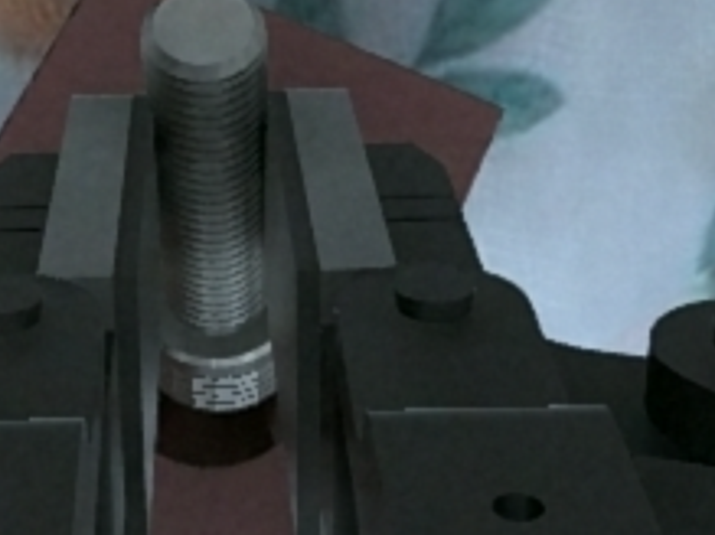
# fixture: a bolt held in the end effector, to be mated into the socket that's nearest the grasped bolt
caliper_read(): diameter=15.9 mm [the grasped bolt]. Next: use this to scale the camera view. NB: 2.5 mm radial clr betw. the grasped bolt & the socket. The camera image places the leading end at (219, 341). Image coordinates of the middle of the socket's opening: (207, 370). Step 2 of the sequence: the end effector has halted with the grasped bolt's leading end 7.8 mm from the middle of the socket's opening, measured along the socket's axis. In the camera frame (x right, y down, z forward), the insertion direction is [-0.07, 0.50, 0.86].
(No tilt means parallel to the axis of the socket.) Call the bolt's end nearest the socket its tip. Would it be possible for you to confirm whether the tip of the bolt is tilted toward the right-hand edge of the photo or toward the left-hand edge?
It is tilted toward the right-hand edge.

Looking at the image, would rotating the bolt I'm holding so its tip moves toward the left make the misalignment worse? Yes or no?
No
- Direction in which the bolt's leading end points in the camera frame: [0.05, 0.57, 0.82]
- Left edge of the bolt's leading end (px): (139, 329)
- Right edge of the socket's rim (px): (308, 393)
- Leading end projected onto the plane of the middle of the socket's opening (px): (212, 373)

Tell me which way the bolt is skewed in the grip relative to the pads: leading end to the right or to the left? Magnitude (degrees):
Right, 1°

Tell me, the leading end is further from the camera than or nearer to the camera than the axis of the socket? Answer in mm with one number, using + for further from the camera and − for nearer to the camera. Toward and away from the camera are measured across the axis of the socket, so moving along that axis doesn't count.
-0.1

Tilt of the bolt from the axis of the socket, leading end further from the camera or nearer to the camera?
Nearer

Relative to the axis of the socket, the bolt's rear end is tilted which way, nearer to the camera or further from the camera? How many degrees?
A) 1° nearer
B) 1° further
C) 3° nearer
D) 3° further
D
